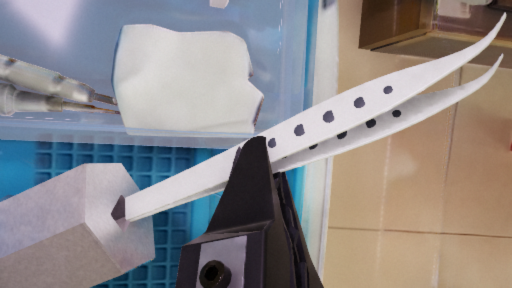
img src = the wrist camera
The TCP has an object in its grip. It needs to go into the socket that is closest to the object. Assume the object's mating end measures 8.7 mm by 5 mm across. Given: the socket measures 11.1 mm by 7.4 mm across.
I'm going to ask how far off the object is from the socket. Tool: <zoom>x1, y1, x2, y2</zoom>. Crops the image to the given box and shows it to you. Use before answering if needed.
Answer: <zoom>90, 140, 210, 260</zoom>
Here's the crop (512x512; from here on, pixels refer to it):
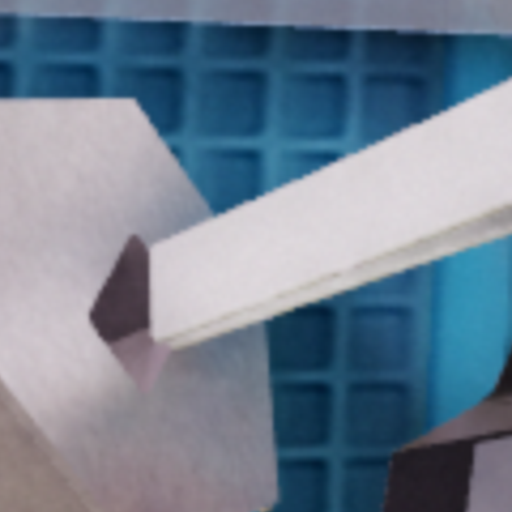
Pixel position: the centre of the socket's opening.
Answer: [140, 312]
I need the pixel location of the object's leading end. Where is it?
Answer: [164, 297]
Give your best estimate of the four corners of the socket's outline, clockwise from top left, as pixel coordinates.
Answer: [133, 229], [189, 306], [146, 399], [85, 318]
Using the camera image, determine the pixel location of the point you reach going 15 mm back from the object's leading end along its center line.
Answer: [343, 225]
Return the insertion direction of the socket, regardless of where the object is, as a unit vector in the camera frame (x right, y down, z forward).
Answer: [-0.90, 0.39, 0.19]
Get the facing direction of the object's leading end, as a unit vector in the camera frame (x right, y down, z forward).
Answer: [-0.89, 0.37, 0.27]
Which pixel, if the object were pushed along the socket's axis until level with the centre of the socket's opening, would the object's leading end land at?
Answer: [138, 308]
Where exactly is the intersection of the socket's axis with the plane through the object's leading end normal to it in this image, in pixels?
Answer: [166, 301]
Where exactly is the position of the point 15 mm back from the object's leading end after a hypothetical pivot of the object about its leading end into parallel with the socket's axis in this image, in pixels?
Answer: [349, 218]
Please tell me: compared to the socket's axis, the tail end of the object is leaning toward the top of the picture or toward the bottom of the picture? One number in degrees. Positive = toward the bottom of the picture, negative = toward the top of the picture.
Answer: 1.0
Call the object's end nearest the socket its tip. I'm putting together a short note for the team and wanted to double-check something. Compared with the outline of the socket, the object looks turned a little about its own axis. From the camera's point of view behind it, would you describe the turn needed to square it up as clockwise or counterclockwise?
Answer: Clockwise
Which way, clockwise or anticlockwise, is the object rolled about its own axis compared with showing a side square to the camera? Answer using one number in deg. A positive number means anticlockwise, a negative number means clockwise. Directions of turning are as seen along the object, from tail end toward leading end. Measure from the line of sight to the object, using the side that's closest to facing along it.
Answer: -31.7
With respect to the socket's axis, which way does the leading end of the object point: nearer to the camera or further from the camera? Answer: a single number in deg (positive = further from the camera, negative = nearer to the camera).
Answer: 4.4
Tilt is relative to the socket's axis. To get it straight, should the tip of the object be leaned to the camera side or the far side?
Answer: Lean it 4.4° to the camera side.
